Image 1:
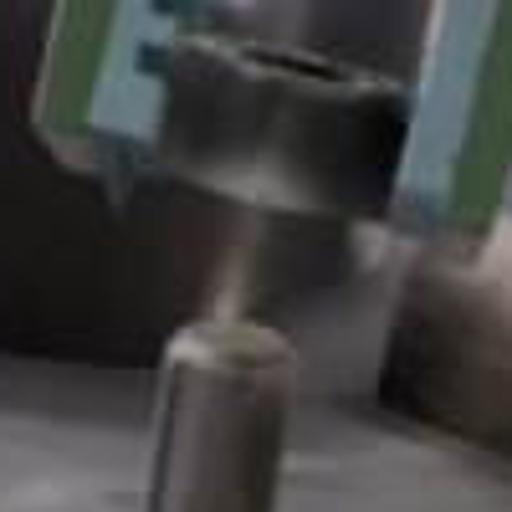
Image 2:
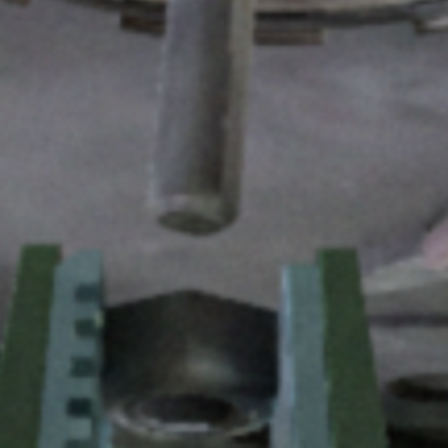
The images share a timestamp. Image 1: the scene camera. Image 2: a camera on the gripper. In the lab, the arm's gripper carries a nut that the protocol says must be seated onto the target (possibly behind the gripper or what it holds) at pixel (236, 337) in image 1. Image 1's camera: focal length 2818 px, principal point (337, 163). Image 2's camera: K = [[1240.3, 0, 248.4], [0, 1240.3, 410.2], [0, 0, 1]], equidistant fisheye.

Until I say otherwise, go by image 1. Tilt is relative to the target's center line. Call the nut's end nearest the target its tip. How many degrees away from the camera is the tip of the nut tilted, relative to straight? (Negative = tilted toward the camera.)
-8°
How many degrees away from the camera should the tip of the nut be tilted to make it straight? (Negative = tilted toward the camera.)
8°
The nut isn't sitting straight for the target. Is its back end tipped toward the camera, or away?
Away
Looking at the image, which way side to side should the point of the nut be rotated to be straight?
Right
